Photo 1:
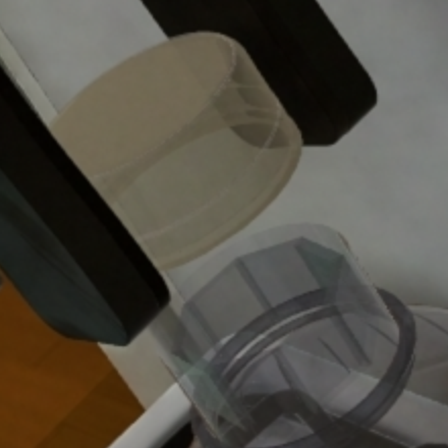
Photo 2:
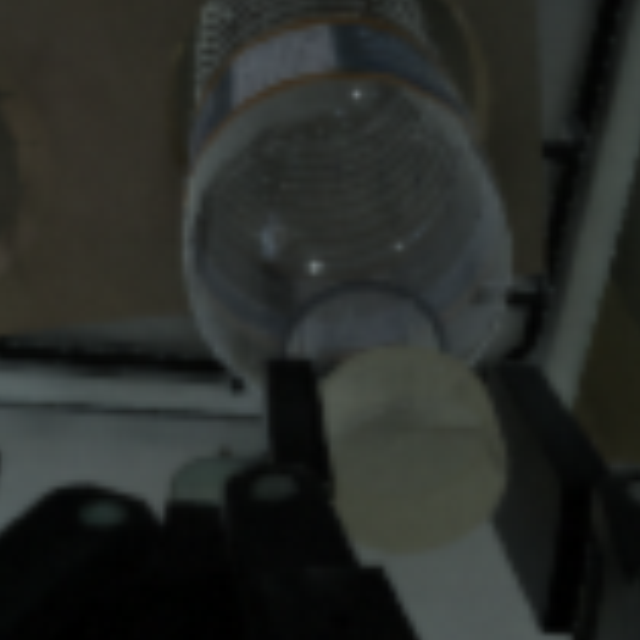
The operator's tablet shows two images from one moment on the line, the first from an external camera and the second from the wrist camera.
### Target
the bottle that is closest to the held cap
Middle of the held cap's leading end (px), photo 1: (191, 195)
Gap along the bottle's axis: 13.8 mm
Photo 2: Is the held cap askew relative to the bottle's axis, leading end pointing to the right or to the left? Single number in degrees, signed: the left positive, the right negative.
1
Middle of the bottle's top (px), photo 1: (255, 304)
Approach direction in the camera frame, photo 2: [0.00, -0.49, 0.87]
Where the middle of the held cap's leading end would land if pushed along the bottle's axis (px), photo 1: (248, 282)
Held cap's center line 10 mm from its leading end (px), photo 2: (408, 468)
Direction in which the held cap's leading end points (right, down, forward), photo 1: [0.56, 0.71, 0.42]
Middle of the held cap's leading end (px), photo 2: (398, 426)
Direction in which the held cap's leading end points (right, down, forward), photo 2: [-0.02, -0.46, 0.89]
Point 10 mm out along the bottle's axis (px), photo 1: (213, 241)
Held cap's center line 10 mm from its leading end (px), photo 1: (147, 128)
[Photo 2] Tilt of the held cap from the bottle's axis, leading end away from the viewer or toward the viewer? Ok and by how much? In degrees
Away, 2°
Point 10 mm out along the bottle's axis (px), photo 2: (375, 432)
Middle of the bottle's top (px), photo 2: (369, 394)
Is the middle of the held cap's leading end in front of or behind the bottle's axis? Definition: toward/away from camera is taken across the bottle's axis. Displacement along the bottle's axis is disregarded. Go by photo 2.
In front
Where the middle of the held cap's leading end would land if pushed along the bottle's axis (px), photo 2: (387, 373)
